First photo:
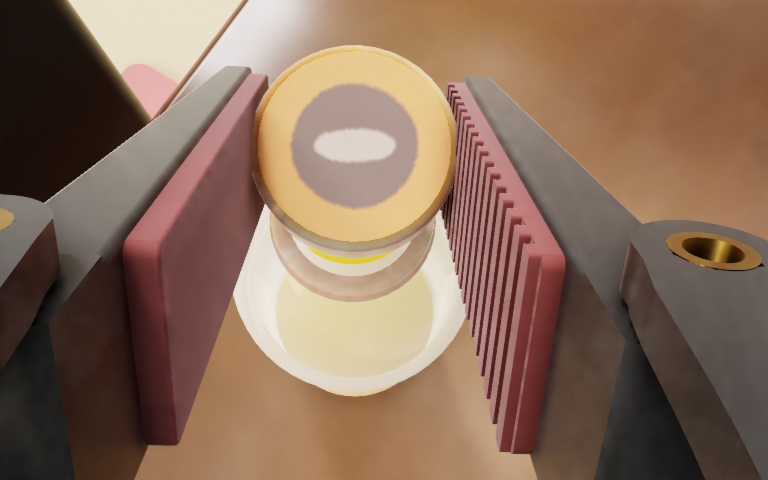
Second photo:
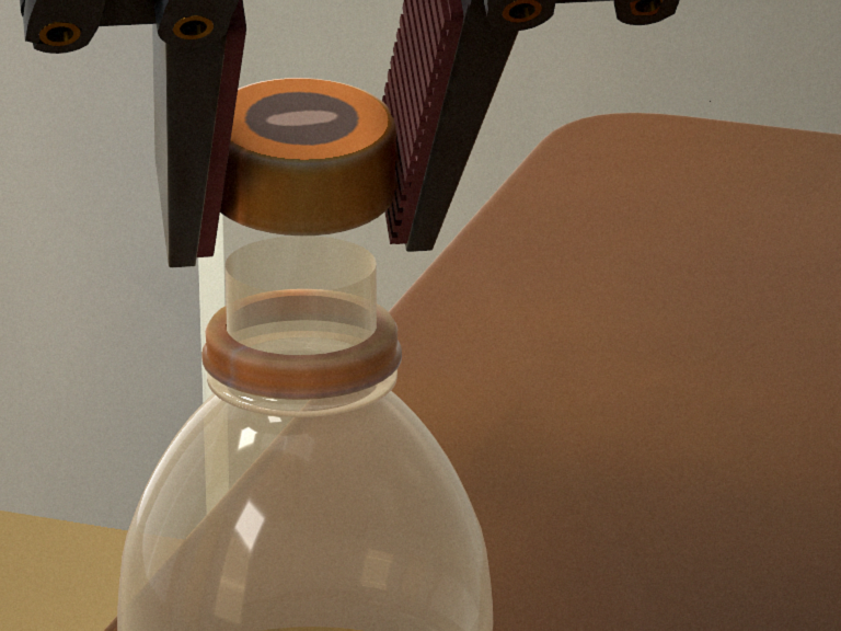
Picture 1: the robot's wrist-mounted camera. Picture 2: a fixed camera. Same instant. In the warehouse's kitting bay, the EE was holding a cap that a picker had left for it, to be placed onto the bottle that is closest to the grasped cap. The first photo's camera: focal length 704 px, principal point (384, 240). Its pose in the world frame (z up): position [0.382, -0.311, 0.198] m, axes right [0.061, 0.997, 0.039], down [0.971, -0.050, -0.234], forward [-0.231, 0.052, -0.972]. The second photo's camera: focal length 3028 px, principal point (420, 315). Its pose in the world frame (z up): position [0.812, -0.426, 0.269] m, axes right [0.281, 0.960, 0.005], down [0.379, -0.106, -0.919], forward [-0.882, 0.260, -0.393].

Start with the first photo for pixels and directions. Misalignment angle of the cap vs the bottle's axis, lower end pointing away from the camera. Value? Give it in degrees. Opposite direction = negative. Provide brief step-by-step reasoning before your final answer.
Lower end at (355, 163)
10 mm back along its center line: (354, 150)
If it were straight, that would be at (354, 141)
The difference has a component of 9.0 px towards the camera
At about 6.05 px/mm, that's 9.0 / 6.05 = 1.5 mm
Its upper end leans asin(1.5 / 10) = 9° that way, so its lower end points away from the camera
Answer: 9

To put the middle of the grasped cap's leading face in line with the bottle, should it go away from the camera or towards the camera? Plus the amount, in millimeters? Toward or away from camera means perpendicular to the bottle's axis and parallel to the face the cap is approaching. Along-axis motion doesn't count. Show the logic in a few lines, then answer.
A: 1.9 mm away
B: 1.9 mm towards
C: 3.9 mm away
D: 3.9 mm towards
The first photo: lower end at (355, 163), bottle at (353, 212)
The second photo: lower end at (300, 188), bottle at (301, 324)
Let g be the gap along the axis, d the offset away from the first photo's camera, and s the offset to the right in the first photo
s ≈ 0.5 mm
In the first photo it looks 8.4 mm out along the axis: 0.27 g + 0.96 d - 0.01 s = 8.4
In the second photo it looks 23.1 mm out along the axis: 0.92 g + 0.39 d + 0.08 s = 23.1
Solving: g = 24.2 mm, d = 1.9 mm
Answer: B
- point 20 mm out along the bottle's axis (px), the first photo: (352, 181)
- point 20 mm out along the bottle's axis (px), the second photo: (300, 216)
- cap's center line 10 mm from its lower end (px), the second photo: (301, 137)
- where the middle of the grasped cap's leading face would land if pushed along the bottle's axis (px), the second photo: (302, 319)
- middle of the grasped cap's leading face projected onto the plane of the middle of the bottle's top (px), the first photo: (355, 203)
